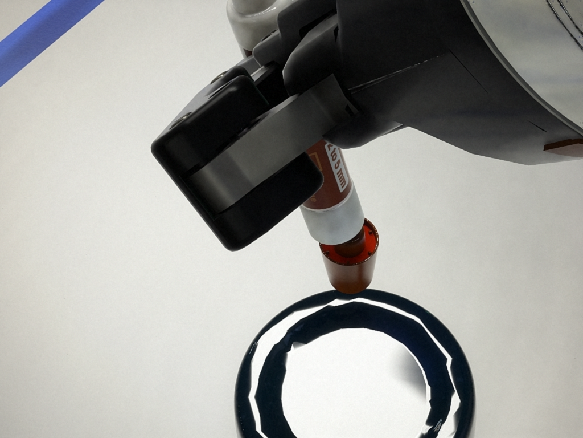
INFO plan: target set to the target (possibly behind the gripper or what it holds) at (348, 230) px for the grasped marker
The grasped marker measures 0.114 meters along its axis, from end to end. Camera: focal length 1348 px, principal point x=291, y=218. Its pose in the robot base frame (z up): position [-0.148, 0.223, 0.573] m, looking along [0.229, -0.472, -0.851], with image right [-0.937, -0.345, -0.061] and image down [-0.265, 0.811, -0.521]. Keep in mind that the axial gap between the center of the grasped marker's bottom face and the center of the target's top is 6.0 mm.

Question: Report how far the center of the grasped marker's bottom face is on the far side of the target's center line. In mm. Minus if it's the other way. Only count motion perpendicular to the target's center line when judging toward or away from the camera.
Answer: -1
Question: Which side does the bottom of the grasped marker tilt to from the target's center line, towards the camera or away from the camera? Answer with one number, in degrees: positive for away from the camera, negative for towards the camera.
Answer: -9
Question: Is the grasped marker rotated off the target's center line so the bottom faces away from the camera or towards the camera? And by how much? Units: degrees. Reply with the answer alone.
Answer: towards, 9 degrees
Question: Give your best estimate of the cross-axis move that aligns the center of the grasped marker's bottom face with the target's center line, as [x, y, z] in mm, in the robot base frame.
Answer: [-3.2, -1.8, 0.0]
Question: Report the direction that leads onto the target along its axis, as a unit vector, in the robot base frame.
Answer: [0.00, 0.00, -1.00]
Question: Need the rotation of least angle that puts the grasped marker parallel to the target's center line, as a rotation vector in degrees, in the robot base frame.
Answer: [-4, -13, 0]
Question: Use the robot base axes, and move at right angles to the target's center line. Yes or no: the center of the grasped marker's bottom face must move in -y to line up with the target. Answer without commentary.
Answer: yes
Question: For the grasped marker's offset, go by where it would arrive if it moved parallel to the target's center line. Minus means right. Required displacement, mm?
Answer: -4 mm
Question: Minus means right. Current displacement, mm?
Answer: 4 mm
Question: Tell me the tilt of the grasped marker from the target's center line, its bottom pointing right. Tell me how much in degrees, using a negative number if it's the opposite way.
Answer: +11
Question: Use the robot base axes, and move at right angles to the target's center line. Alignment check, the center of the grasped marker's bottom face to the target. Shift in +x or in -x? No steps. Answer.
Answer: -x
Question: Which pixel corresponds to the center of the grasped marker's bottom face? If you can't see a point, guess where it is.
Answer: x=336, y=222
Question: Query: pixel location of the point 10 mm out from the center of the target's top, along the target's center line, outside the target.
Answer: x=347, y=213
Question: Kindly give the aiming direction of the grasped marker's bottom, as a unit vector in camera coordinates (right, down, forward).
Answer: [0.25, 0.63, 0.74]
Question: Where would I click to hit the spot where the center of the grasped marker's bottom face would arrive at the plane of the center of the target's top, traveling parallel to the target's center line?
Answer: x=336, y=232
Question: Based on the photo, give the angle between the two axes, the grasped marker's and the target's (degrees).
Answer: 14 degrees
